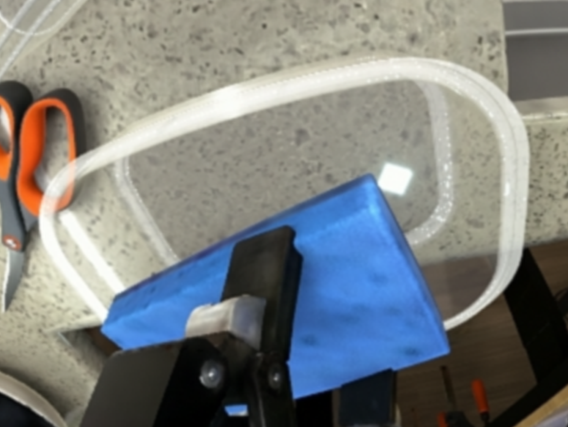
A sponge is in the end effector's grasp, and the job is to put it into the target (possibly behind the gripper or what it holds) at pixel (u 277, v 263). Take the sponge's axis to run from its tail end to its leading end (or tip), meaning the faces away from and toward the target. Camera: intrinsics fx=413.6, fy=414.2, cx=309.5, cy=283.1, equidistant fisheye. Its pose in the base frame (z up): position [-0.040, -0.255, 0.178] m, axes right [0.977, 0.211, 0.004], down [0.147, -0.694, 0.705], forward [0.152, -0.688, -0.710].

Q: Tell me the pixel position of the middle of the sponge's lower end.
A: (275, 304)

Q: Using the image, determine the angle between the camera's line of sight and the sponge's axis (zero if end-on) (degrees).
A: 48

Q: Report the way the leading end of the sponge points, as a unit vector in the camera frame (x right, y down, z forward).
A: [0.00, -0.71, 0.70]

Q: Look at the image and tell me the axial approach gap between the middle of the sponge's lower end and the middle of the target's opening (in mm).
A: 11.7

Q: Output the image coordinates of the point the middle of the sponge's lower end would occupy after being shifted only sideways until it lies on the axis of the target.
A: (275, 284)

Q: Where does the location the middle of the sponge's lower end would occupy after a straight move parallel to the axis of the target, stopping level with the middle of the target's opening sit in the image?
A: (277, 282)

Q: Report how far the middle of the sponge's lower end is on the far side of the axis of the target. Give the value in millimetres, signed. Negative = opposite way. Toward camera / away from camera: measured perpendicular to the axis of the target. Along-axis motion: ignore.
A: 10.5

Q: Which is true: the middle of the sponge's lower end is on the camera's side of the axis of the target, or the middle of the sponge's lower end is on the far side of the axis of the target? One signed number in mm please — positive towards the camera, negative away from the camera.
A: -10.5

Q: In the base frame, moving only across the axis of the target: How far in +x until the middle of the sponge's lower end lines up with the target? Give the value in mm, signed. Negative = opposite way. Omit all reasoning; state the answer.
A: -1.7

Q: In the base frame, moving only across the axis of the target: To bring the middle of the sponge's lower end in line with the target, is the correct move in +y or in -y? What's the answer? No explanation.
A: +y

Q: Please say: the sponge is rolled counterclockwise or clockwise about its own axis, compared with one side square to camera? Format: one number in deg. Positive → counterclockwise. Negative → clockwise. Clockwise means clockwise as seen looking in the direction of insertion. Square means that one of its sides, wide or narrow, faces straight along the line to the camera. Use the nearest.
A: 35

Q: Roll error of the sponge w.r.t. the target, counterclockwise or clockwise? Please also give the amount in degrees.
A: 14° counterclockwise

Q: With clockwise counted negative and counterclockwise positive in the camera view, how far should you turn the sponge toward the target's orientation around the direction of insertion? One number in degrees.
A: -14°

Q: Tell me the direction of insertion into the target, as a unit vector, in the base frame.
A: [0.00, 0.00, -1.00]

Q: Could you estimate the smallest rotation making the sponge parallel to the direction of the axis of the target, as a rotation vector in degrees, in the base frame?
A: [0, 0, 0]

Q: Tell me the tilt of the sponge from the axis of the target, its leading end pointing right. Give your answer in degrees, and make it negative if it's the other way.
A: 0

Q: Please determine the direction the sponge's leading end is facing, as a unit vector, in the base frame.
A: [0.01, 0.01, -1.00]
